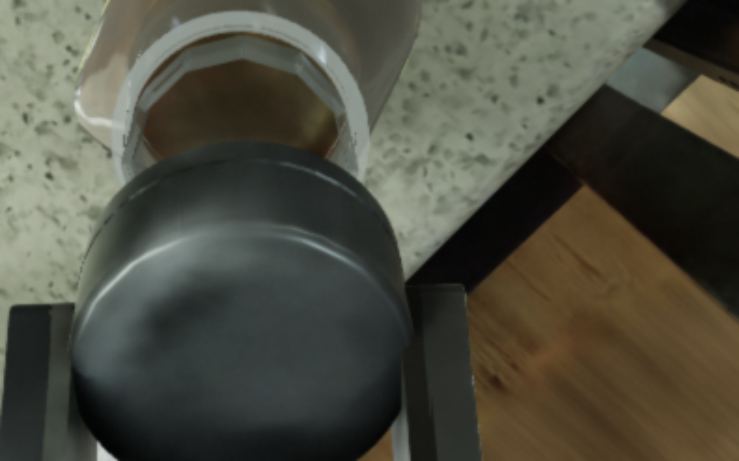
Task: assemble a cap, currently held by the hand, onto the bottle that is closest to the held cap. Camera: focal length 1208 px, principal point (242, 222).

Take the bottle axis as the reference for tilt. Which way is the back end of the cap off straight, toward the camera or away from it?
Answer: Away from the camera, by 15°.
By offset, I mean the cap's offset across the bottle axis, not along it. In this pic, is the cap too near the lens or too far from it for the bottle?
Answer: Too far
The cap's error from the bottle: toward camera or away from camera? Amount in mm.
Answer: Away from camera, 7.5 mm.
